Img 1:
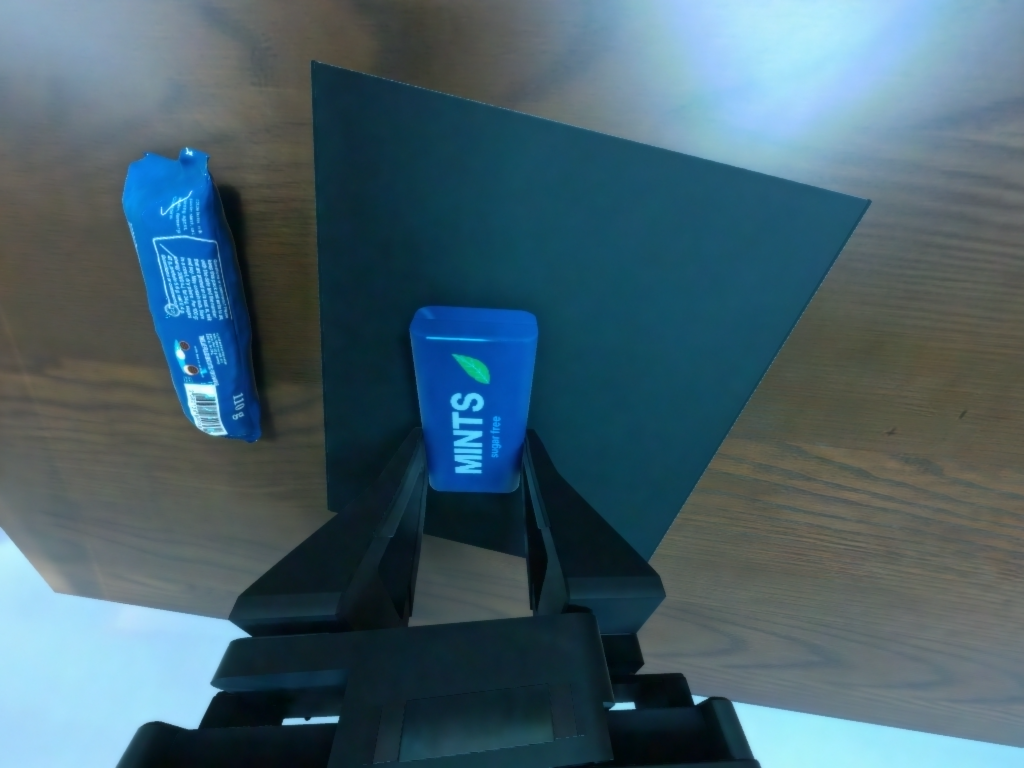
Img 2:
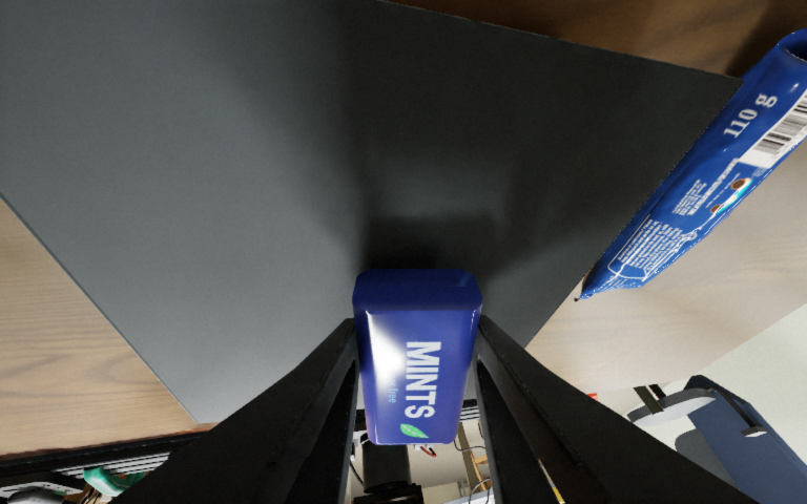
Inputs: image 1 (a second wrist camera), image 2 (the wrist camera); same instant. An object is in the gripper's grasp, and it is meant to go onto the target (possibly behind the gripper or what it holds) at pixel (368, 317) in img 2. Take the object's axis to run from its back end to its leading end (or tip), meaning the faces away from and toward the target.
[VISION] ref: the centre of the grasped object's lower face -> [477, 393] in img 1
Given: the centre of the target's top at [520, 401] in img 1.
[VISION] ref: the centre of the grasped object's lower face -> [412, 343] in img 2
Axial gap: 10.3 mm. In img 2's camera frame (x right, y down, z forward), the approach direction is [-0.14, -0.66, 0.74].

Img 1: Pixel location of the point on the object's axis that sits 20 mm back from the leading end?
[473, 427]
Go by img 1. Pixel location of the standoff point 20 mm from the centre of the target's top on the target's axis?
[516, 425]
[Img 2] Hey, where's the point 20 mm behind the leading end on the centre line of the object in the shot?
[414, 387]
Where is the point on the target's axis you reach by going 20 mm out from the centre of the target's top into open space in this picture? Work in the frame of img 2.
[370, 362]
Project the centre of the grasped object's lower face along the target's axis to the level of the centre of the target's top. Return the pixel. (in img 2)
[408, 322]
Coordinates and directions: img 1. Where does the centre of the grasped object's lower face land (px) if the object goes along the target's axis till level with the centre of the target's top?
[481, 382]
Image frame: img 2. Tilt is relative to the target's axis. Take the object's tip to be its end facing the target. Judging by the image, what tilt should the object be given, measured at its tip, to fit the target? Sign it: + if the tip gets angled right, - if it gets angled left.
-7°
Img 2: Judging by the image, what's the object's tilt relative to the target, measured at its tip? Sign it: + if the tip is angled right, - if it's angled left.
7°
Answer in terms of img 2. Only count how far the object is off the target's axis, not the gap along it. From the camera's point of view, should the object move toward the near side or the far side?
Toward the near side.
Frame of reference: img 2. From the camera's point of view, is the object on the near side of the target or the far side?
The far side.
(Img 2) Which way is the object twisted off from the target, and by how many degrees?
Counterclockwise, 8°
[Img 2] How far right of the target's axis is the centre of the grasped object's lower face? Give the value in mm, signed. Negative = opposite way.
17
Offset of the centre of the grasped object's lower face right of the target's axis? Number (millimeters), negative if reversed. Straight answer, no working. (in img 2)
17
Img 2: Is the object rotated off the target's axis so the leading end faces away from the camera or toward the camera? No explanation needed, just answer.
away
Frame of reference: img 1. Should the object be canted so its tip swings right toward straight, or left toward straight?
Right
